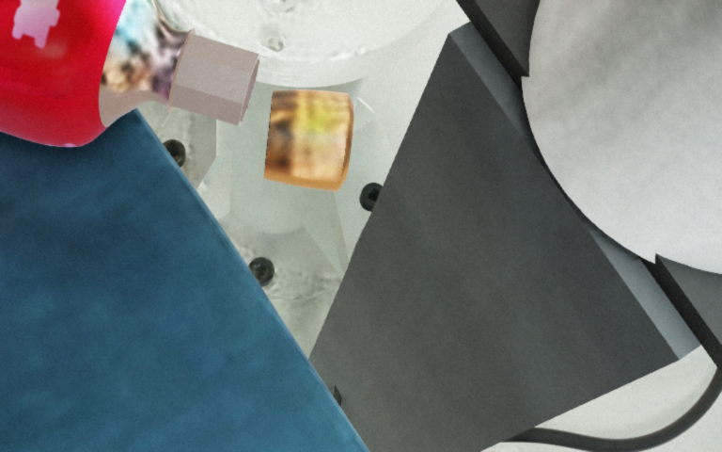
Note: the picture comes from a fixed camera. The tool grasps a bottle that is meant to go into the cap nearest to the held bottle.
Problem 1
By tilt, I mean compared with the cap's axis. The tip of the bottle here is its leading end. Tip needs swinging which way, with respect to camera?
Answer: Away from the camera.
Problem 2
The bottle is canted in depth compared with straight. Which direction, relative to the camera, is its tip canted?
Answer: Toward the camera
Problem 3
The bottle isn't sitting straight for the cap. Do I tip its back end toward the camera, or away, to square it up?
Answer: Toward
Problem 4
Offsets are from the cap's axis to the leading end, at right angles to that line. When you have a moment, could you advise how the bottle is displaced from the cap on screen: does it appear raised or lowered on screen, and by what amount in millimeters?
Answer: Raised, 12.9 mm
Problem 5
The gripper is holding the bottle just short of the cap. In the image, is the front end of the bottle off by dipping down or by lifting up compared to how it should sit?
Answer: down
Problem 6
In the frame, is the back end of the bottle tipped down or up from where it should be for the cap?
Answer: up
